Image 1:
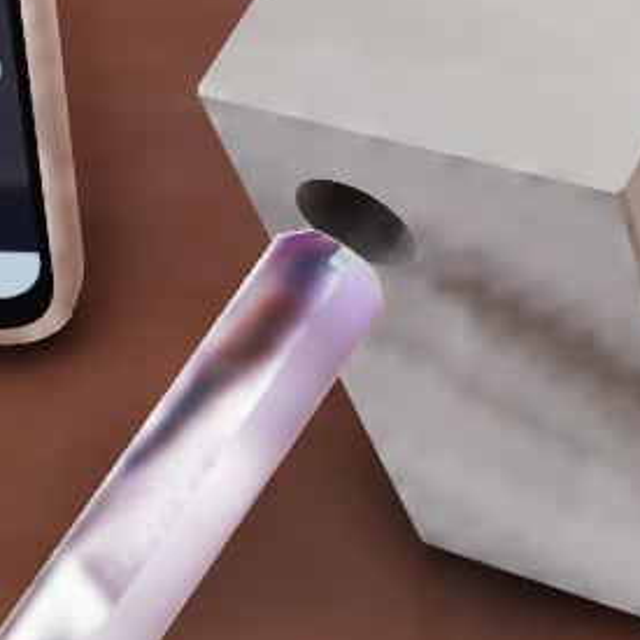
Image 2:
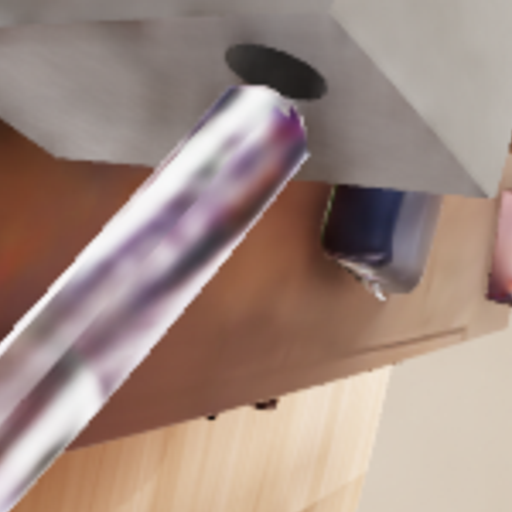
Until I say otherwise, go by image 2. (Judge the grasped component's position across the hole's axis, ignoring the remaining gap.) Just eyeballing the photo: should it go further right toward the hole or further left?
It should go further left.
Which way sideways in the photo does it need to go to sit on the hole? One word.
left
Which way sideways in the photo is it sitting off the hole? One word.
right
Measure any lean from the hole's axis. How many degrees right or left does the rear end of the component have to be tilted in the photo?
18° right.
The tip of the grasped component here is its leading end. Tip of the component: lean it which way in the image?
Left
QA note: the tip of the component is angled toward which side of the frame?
Right
